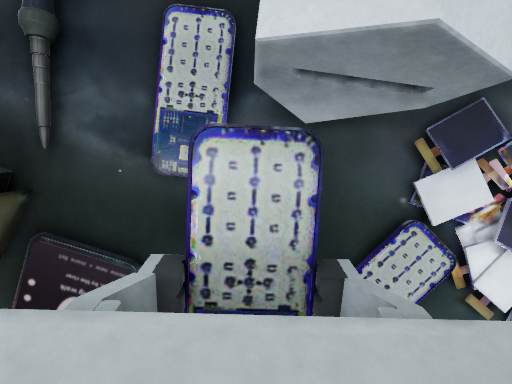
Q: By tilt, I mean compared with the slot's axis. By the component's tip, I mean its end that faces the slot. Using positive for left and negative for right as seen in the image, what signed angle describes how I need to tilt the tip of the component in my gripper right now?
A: -5°
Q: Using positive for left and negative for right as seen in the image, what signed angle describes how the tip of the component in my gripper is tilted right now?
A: 5°
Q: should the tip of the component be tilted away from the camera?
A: yes
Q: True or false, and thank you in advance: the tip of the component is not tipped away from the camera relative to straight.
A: True
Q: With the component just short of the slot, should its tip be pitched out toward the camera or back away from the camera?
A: Back away from the camera
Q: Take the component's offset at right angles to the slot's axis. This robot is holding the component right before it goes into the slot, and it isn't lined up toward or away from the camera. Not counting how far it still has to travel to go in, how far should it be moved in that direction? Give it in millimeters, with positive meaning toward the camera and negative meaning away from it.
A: -5.1 mm
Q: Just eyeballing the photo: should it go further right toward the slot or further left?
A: It should go further right.
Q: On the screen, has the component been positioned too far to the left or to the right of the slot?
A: It has been positioned too far to the left.
